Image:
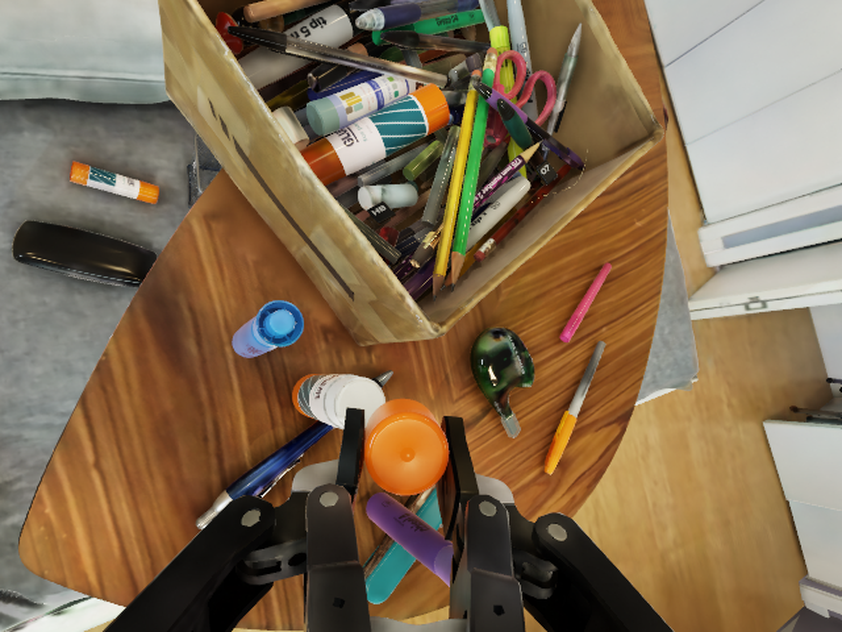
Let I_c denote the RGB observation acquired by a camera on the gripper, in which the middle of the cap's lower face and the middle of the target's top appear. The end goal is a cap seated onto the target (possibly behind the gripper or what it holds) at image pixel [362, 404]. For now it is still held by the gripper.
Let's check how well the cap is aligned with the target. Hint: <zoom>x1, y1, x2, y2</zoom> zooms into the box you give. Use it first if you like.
<zoom>320, 330, 500, 510</zoom>
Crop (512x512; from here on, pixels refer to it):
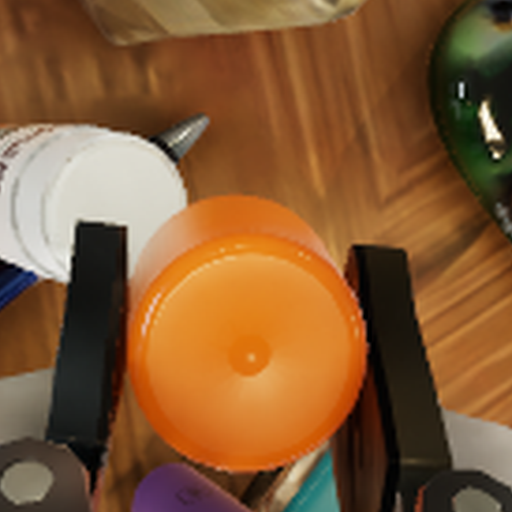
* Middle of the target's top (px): (120, 212)
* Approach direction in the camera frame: [-0.45, 0.11, 0.89]
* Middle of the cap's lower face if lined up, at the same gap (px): (213, 232)
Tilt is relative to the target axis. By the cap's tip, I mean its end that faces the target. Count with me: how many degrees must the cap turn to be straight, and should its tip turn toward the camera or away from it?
16 degrees, toward the camera.
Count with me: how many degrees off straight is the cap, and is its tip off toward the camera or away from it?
16 degrees, away from the camera.
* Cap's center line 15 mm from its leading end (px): (246, 331)
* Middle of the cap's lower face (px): (234, 298)
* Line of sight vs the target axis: 20°
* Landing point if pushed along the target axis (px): (137, 268)
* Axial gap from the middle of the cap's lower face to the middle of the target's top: 37 mm
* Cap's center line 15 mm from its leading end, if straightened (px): (284, 313)
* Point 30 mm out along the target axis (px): (192, 227)
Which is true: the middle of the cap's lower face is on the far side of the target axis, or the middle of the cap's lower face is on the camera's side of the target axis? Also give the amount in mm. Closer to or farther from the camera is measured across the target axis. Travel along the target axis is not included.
5 mm to the far side
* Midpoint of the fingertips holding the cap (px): (233, 291)
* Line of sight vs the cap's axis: 16°
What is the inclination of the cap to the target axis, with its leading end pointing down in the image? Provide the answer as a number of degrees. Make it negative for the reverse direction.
-12
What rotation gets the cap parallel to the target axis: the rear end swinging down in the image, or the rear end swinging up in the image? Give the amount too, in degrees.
12° up
